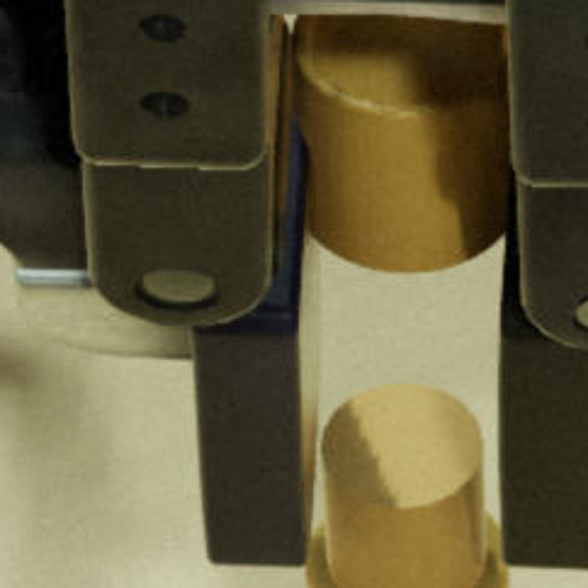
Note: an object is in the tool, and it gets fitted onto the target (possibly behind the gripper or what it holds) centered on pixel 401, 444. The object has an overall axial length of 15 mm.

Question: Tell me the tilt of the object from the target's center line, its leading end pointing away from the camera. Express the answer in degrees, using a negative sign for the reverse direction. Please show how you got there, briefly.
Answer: If it were straight, the object would be seen about 42° from end-on
It's seen about 45° from end-on
Its top leans 45 - 42 = 3° away from the camera, so its leading end points toward the camera
Answer: -3
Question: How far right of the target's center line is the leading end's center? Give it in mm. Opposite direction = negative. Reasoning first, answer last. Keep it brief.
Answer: Leading end at (407, 196), target at (401, 444)
Gap along the axis ≈ 28.7 mm
Pushed straight on, it lands at (419, 463)
Its miss has a component of 16.4 px right
Scale that way ≈ 14.01 px/mm
Offset = 16.4 / 14.01 = 1.2 mm
Answer: 1.2
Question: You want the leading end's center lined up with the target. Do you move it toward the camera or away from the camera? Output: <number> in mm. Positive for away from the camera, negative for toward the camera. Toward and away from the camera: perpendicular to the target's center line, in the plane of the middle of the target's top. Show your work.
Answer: Leading end at (407, 196), target at (401, 444)
Gap along the axis ≈ 28.7 mm
Pushed straight on, it lands at (419, 463)
Its miss has a component of 19.2 px toward the camera
Scale that way ≈ 10.81 px/mm
Offset = 19.2 / 10.81 = 1.8 mm
Answer: 1.8
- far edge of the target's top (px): (399, 382)
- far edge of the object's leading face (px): (403, 117)
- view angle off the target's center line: 39°
